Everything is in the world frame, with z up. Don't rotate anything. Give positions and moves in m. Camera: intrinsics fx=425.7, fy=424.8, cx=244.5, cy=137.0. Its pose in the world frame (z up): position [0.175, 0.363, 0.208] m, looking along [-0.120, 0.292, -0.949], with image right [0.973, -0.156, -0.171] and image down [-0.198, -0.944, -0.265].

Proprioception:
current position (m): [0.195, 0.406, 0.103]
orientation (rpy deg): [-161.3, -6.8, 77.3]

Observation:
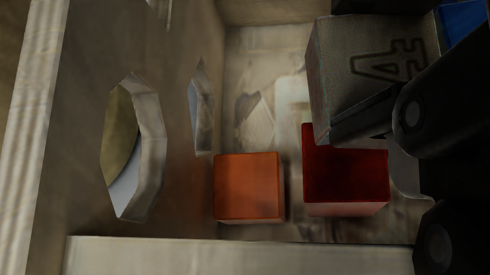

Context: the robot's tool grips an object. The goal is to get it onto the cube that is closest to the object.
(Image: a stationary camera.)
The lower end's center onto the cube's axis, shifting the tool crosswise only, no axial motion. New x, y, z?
[0.189, 0.391, 0.103]
